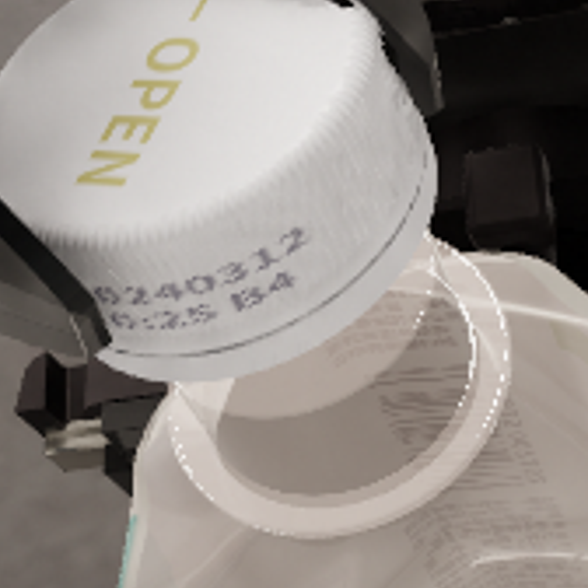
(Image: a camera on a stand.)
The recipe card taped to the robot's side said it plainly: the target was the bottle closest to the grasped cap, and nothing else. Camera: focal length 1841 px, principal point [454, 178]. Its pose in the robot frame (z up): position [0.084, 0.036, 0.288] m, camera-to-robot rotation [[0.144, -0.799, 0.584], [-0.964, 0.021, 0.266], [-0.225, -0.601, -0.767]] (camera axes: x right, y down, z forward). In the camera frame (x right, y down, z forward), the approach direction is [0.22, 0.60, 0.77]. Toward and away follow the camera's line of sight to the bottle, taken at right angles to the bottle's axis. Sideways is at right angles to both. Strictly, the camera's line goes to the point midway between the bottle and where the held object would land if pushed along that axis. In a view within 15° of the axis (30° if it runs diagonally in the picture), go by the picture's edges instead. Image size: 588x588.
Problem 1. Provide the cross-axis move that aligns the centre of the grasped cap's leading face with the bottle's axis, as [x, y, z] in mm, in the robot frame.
[4.2, 2.0, 0.0]
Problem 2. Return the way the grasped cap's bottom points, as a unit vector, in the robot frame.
[-0.08, -0.07, -0.99]
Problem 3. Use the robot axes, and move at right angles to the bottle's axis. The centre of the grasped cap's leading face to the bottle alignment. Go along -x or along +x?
+x
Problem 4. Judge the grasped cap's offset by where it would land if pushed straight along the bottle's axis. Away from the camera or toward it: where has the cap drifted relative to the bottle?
Toward it
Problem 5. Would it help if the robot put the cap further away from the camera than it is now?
Yes
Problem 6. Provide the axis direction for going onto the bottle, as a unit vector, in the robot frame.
[0.00, 0.00, -1.00]
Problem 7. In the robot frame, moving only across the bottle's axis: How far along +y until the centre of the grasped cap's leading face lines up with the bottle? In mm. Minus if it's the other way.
2
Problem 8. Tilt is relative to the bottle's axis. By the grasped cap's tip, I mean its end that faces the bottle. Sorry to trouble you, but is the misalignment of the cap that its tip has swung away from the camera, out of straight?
No
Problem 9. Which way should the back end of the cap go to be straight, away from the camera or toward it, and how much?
Toward the camera, 6 degrees.
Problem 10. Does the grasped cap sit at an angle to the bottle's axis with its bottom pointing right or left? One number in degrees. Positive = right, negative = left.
1
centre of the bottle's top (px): [290, 286]
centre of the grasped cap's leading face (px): [245, 220]
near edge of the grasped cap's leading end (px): [313, 350]
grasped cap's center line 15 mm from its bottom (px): [166, 78]
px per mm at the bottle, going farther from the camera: 9.5
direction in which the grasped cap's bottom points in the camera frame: [0.28, 0.66, 0.69]
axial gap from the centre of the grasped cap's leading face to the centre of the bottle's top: 15 mm
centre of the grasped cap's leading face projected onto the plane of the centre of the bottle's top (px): [304, 329]
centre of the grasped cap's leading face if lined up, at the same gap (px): [232, 175]
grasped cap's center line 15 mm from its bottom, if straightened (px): [176, 90]
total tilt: 6 degrees
